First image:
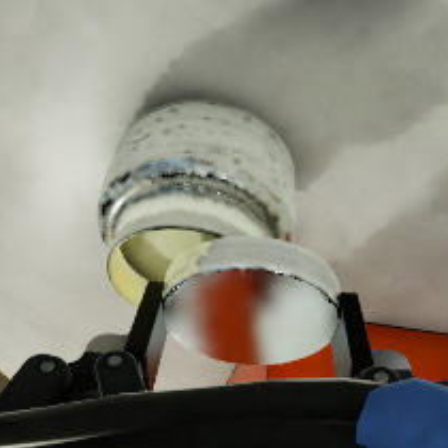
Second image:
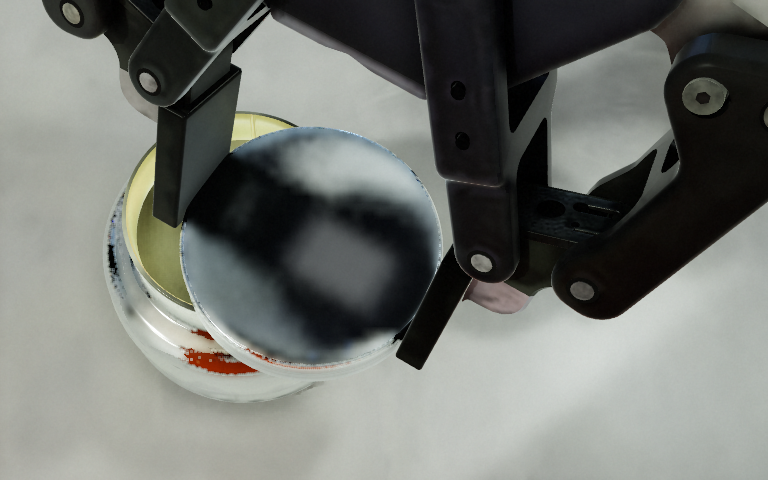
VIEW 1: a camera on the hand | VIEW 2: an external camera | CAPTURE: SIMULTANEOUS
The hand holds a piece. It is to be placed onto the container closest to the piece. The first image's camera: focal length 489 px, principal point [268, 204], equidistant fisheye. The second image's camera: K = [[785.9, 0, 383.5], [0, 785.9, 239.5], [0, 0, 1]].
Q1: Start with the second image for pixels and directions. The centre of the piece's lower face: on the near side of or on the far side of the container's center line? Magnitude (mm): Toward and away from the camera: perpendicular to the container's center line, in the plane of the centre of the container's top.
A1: near side, 15.8 mm
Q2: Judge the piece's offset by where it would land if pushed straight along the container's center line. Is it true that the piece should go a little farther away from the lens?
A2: Yes
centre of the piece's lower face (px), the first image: [251, 294]
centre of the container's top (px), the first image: [185, 282]
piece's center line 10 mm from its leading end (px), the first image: [250, 317]
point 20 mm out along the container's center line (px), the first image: [178, 330]
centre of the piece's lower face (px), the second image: [312, 258]
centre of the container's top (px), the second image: [238, 208]
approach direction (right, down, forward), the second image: [-0.10, 0.37, 0.92]
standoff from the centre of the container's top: 1.4 mm
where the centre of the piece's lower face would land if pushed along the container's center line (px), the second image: [312, 260]
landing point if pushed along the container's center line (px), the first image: [252, 290]
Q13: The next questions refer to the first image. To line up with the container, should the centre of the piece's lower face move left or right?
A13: left
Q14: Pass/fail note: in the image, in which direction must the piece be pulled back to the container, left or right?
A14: Left
